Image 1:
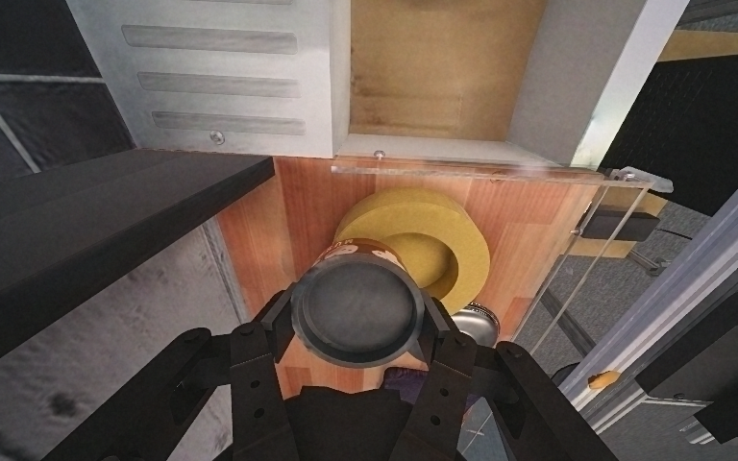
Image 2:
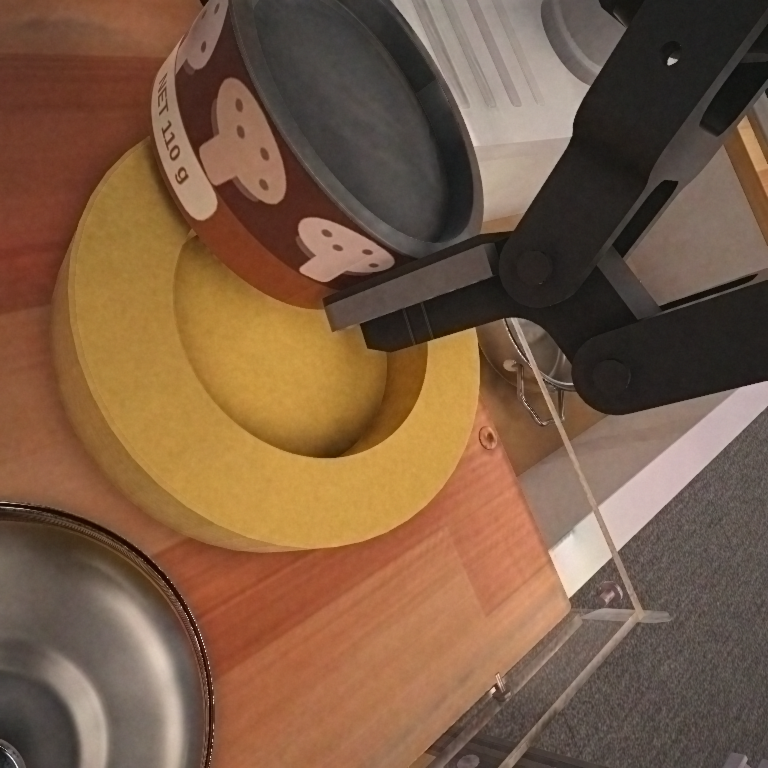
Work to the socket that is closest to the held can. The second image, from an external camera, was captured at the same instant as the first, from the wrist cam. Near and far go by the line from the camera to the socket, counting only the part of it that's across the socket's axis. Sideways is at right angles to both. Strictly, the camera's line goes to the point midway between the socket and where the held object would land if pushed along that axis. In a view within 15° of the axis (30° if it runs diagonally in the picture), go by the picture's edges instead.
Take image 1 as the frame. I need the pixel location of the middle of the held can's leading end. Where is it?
(359, 284)
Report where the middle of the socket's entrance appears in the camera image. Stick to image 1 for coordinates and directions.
(406, 275)
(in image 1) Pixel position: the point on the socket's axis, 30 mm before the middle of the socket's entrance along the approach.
(412, 313)
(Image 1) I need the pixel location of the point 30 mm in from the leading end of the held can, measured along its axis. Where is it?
(356, 315)
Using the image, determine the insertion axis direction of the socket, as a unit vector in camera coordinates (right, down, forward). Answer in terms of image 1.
[0.04, -0.52, 0.86]
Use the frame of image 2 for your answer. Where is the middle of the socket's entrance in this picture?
(316, 316)
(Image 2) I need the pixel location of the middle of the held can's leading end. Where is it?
(279, 179)
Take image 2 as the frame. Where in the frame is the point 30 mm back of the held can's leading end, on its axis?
(378, 99)
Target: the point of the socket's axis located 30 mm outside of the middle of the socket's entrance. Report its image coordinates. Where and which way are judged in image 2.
(391, 264)
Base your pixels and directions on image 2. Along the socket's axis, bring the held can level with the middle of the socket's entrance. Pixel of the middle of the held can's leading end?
(261, 199)
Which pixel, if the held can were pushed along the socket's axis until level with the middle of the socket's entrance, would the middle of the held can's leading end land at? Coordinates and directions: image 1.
(360, 274)
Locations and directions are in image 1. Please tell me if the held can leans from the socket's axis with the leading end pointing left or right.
Left
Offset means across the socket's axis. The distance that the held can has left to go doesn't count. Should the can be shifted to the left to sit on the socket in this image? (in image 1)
No
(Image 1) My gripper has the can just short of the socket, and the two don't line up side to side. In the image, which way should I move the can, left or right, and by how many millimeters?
Right, 29.7 mm
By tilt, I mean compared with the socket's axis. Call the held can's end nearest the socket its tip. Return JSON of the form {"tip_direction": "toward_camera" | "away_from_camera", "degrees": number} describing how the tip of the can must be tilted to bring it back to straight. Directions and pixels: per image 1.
{"tip_direction": "toward_camera", "degrees": 13.7}
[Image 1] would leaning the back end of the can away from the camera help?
yes
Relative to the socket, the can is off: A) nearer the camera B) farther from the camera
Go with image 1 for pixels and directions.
A
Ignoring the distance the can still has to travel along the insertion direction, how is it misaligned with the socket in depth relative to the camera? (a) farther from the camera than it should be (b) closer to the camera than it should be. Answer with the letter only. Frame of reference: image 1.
b
